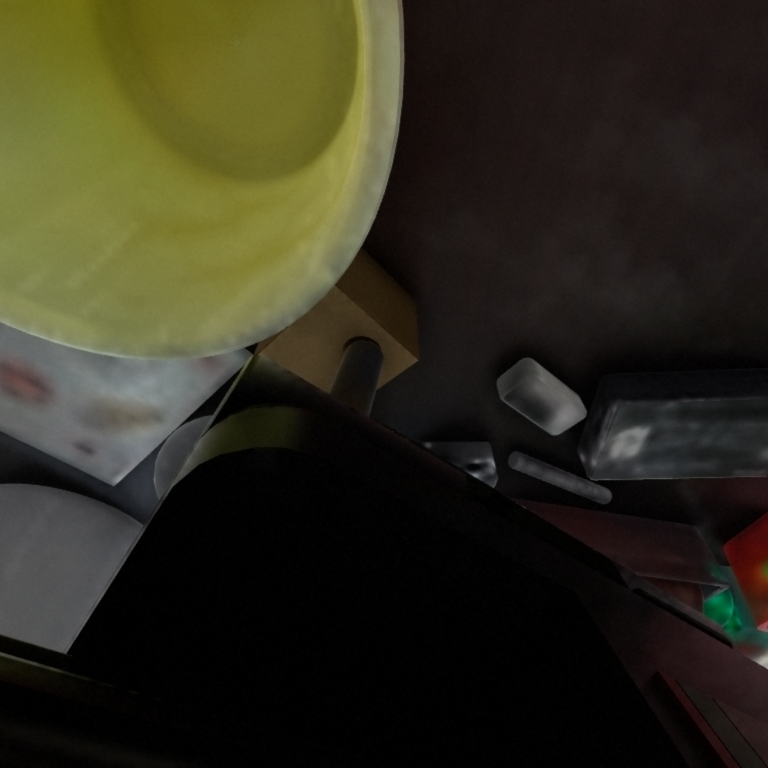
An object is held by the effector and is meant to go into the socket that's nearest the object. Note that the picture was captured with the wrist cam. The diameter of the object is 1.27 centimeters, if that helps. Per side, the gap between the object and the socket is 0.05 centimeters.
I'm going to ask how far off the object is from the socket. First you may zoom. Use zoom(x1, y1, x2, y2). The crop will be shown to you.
zoom(290, 300, 460, 470)
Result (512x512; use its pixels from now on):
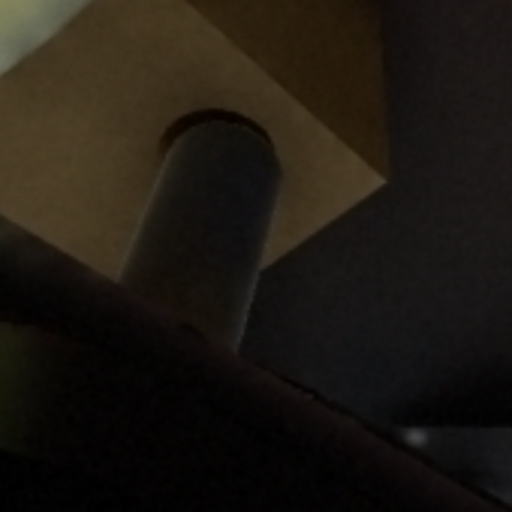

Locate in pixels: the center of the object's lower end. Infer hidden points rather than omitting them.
(226, 169)

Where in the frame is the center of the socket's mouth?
(216, 159)

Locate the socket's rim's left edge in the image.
(156, 152)

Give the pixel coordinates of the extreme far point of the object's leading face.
(221, 216)

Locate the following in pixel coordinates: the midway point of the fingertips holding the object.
(135, 408)

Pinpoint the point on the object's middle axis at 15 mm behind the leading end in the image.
(196, 255)

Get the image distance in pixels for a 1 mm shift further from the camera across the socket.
7.0

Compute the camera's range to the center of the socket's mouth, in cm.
14.6 cm

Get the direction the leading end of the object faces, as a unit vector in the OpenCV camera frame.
[0.16, -0.61, 0.77]

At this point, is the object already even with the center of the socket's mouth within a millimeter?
no

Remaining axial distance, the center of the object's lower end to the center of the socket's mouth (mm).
7.6 mm

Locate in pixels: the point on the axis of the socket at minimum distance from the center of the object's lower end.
(212, 200)

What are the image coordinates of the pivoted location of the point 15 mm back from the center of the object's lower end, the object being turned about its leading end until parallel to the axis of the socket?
(217, 260)

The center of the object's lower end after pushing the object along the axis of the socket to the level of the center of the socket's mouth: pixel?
(230, 128)

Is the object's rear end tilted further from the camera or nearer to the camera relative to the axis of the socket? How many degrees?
1 deg nearer

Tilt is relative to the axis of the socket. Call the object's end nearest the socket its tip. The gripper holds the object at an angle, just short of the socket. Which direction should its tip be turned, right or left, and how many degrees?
Left, 8 degrees

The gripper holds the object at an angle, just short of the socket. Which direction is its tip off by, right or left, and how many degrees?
Right, 8 degrees

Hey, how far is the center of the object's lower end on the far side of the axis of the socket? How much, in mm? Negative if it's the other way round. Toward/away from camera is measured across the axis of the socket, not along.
-4.4

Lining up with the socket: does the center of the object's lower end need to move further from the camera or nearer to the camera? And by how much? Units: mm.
4.4 mm further

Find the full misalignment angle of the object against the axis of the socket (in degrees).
8
